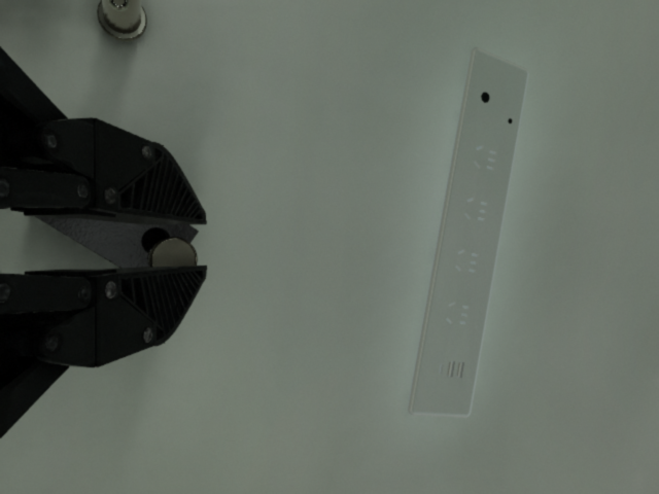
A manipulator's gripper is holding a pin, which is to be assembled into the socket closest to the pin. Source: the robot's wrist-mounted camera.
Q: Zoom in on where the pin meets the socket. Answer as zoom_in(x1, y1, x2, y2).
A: zoom_in(110, 210, 220, 320)
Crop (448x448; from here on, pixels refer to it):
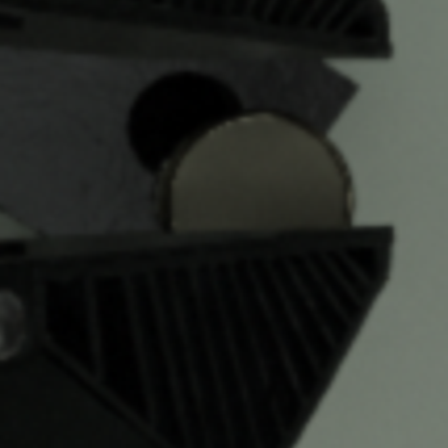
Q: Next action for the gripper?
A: Swing the pin's back end 3° down in the image, pivoting on its leading end. Move the pin 2.1 mm left and 8.7 mm up in the image. Then slide it straight in.
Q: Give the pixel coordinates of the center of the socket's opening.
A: [188, 128]
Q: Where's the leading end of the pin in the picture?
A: [208, 197]
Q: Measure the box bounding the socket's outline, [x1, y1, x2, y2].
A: [127, 71, 247, 184]
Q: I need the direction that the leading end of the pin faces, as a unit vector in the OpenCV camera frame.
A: [-0.40, 0.02, 0.91]
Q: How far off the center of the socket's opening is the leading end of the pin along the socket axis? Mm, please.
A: Hard to tell from nearly end-on: probably 0 to 26 mm. A look from the side would help.
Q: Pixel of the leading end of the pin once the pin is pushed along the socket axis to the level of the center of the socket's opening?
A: [207, 196]
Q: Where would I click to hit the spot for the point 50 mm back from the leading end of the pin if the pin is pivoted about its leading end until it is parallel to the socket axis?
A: [235, 229]
